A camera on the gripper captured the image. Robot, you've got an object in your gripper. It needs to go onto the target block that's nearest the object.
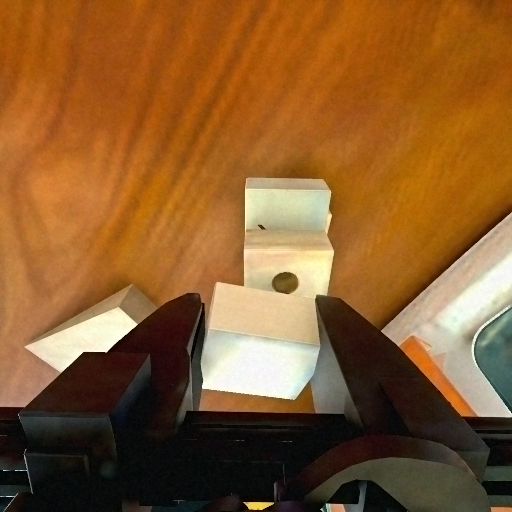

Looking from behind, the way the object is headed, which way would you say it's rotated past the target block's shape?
Clockwise.

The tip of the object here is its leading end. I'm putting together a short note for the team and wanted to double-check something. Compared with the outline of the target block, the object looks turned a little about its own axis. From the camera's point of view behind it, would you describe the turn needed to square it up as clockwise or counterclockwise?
Counterclockwise

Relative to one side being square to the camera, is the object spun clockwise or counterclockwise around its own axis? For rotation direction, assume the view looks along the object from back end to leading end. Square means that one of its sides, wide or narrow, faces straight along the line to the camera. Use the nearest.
Clockwise

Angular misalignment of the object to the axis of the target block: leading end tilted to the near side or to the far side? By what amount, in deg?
10° to the near side

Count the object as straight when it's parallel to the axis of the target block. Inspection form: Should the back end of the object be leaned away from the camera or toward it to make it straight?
The back end should be leaned 10° toward the camera.

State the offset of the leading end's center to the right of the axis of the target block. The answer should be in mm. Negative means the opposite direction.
-10

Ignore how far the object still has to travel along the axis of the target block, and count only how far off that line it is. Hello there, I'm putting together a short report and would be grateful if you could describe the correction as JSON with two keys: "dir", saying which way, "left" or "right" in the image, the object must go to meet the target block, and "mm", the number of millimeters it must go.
{"dir": "right", "mm": 10}

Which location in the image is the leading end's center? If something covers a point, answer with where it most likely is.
(258, 322)

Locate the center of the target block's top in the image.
(286, 285)

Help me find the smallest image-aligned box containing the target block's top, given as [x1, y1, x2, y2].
[243, 249, 335, 316]

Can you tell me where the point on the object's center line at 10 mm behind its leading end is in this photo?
(258, 351)

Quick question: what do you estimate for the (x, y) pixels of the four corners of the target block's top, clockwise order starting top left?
(243, 249), (335, 250), (324, 316), (244, 315)

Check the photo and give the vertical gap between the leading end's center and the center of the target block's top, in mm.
18

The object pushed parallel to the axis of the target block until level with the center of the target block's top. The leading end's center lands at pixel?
(258, 286)

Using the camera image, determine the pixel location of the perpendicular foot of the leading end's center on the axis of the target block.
(291, 320)

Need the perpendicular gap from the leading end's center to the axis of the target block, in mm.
10
